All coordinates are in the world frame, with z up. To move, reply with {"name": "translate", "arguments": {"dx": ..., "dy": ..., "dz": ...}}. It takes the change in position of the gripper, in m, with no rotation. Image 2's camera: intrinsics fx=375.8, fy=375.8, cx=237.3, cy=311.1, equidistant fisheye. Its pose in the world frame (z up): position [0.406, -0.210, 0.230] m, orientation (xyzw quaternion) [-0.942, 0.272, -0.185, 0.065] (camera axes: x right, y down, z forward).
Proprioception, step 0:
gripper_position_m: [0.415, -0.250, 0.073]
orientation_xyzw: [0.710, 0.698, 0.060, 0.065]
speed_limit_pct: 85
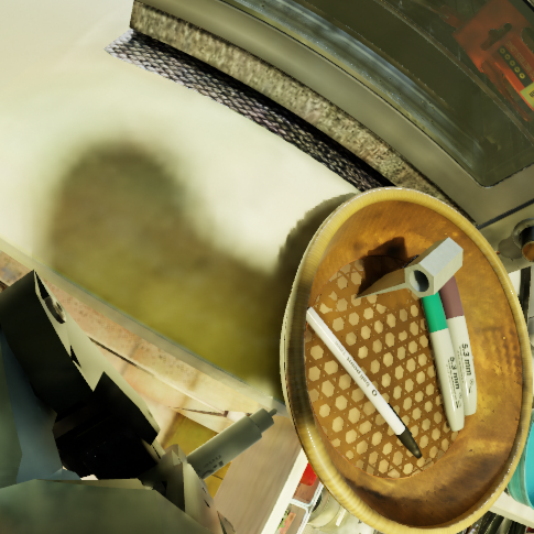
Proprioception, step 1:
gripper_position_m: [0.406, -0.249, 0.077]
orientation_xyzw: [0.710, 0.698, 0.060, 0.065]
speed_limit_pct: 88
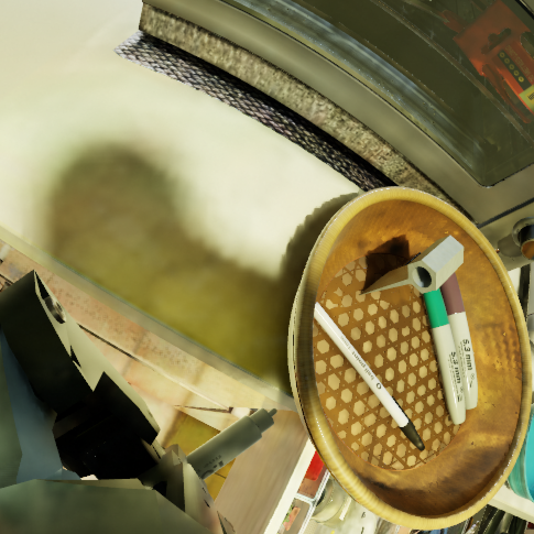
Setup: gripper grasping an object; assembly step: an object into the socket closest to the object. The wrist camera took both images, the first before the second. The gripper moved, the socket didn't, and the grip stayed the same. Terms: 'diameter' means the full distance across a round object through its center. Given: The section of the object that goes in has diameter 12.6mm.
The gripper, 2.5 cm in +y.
{"name": "translate", "arguments": {"dx": 0.000, "dy": 0.025, "dz": 0.000}}
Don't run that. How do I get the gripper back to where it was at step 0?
{"name": "translate", "arguments": {"dx": 0.009, "dy": -0.001, "dz": -0.004}}
